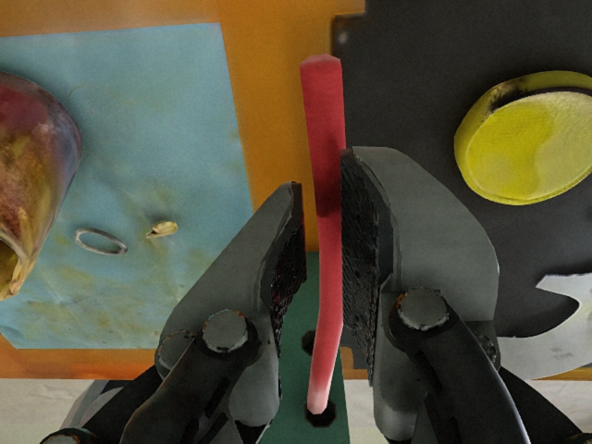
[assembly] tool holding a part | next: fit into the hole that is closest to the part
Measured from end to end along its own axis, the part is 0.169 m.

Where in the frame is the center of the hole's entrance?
(320, 411)
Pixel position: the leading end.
(316, 404)
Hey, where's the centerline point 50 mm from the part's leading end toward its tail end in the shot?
(316, 350)
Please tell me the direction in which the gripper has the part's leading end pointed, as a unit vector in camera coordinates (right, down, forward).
[0.03, 0.67, 0.74]
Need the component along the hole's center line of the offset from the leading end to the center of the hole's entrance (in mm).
7.9 mm
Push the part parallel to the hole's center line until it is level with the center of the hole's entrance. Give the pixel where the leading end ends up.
(316, 411)
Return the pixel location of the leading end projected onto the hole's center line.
(320, 404)
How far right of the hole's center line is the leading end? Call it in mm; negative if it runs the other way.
-1.6
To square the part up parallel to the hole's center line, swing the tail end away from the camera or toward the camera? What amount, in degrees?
0°
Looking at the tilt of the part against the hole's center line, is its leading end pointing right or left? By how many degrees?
left, 1°
